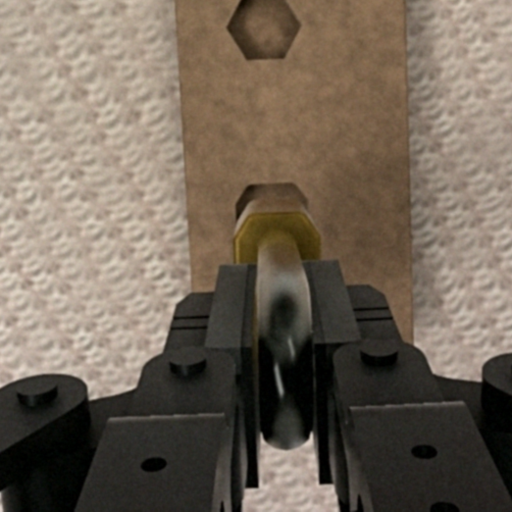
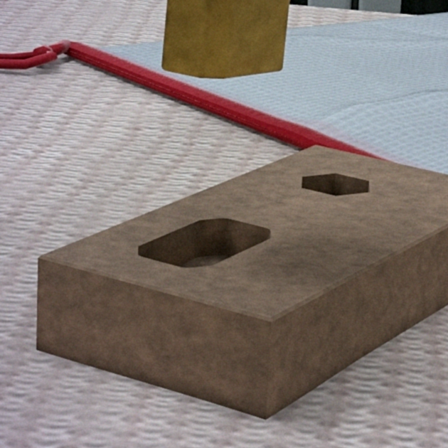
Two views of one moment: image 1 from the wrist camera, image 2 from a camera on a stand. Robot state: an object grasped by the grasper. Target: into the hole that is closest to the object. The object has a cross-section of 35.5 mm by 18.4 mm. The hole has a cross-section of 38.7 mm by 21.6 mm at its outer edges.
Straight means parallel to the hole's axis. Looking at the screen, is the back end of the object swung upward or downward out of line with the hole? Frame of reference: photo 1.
upward
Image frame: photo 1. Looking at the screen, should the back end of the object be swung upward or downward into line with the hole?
downward
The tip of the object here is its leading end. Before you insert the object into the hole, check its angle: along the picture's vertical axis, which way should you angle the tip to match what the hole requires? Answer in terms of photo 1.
Up
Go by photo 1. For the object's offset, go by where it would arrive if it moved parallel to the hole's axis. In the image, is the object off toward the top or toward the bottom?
Top
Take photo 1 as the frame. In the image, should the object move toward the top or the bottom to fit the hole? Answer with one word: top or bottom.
bottom
